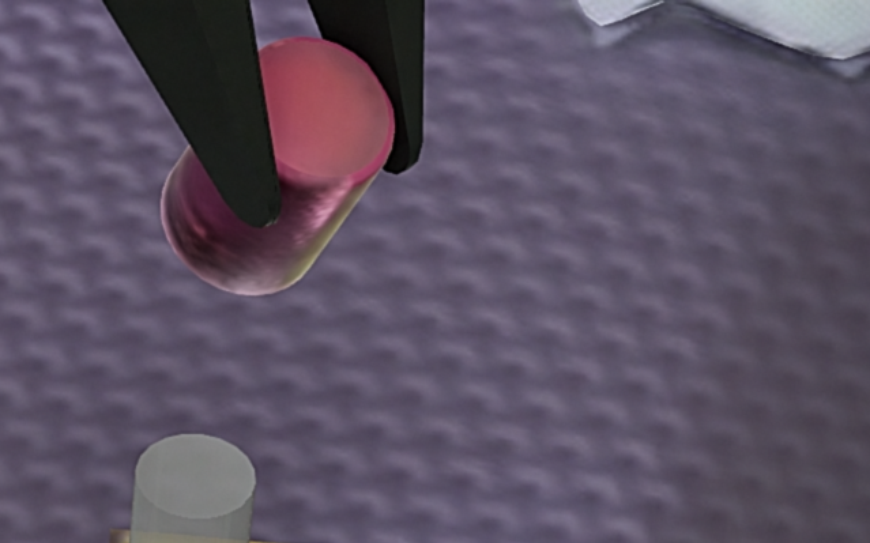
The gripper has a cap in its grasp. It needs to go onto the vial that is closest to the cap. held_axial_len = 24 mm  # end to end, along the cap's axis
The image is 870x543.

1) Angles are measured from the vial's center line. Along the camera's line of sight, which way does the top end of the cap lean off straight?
Toward the camera
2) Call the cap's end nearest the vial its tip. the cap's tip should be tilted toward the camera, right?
yes
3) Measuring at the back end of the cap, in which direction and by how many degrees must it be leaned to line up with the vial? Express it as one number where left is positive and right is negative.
+16°
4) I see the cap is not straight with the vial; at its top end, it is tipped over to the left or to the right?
It is tipped to the right.
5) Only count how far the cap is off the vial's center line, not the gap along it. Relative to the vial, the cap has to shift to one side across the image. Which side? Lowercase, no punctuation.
left
